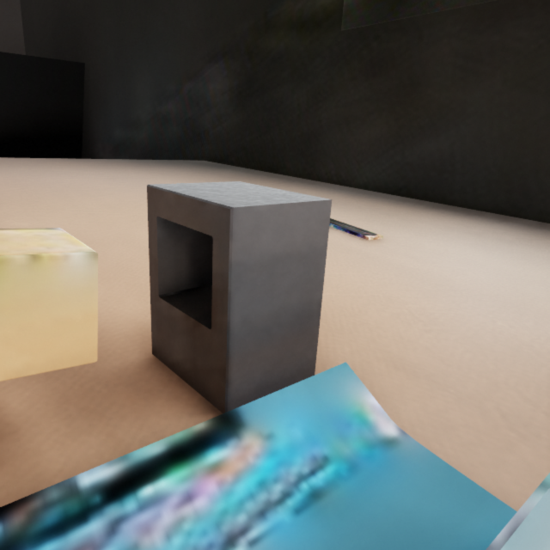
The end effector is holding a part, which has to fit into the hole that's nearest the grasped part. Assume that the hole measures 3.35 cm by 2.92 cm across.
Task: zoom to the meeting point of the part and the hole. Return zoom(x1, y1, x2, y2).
zoom(0, 90, 330, 420)
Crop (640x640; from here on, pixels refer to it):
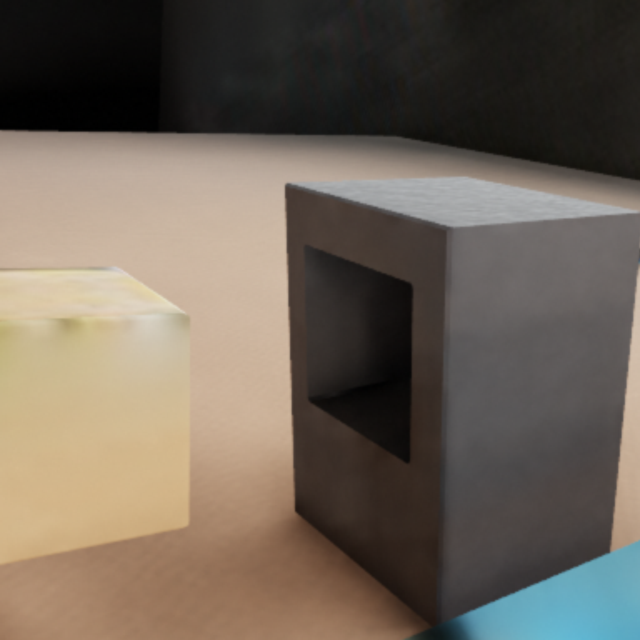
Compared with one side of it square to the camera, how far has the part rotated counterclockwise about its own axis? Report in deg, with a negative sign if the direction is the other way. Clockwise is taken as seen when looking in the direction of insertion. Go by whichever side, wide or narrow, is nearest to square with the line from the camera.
-18
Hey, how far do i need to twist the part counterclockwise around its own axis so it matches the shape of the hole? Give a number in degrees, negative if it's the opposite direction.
-1
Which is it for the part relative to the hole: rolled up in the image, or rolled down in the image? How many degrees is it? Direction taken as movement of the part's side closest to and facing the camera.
up, 1°
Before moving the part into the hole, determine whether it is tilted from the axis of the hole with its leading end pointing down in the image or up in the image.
down
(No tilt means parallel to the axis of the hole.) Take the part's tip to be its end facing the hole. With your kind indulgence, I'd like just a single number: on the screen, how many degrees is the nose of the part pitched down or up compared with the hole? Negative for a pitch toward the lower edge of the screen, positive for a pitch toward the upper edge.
-5°
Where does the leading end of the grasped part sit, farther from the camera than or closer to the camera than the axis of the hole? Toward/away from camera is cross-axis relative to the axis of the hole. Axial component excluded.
closer
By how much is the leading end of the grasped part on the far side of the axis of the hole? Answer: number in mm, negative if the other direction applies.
-1.1
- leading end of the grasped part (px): [154, 387]
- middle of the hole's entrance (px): [354, 349]
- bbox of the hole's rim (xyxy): [303, 243, 412, 465]
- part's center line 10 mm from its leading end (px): [75, 395]
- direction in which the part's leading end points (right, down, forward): [0.76, -0.08, 0.64]
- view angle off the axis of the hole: 61°
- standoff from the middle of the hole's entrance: 32.4 mm
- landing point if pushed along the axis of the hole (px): [357, 351]
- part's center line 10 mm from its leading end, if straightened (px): [76, 401]
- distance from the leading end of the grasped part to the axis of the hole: 1.1 mm
